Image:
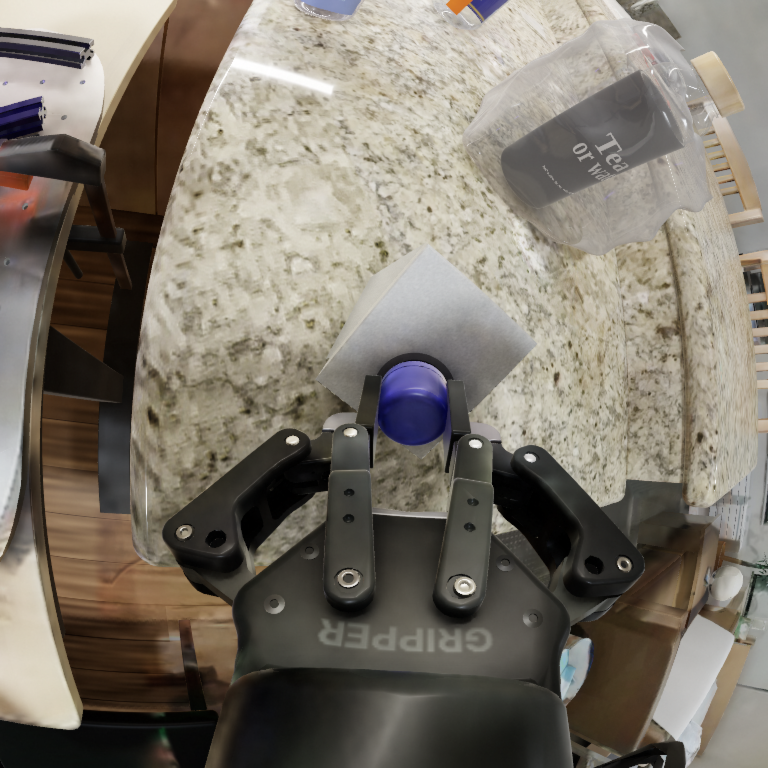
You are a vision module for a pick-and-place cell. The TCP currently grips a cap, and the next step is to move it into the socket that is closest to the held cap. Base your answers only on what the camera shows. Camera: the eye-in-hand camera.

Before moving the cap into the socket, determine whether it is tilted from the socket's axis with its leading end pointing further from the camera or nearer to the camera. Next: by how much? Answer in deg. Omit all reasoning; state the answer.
nearer, 10 degrees
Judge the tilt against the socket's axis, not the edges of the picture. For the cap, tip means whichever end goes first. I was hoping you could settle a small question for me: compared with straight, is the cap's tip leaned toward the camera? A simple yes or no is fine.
Yes
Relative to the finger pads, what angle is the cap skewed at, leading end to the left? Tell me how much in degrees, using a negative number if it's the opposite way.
0
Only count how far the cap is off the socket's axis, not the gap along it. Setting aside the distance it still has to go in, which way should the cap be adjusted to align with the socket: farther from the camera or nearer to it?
Farther
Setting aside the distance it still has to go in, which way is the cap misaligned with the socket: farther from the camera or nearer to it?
Nearer
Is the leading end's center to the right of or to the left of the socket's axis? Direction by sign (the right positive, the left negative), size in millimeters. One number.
-0.2
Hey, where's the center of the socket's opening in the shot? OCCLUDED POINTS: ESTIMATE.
[414, 392]
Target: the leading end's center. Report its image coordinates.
[414, 390]
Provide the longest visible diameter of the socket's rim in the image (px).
68 px
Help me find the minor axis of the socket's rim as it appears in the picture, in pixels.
62 px
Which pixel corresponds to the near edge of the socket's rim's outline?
[415, 359]
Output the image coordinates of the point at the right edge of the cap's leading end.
[447, 391]
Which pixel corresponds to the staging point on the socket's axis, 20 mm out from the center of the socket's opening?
[413, 410]
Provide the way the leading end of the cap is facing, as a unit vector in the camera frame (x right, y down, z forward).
[0.08, -0.52, 0.85]
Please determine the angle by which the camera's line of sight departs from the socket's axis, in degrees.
23 degrees
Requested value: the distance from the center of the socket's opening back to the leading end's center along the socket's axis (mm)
5.9 mm
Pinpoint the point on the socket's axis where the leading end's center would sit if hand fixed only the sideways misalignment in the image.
[414, 397]
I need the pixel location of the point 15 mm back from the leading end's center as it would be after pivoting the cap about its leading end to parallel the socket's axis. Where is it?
[413, 404]
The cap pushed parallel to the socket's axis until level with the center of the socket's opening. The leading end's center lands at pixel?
[414, 385]
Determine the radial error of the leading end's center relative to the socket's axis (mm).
3.3 mm
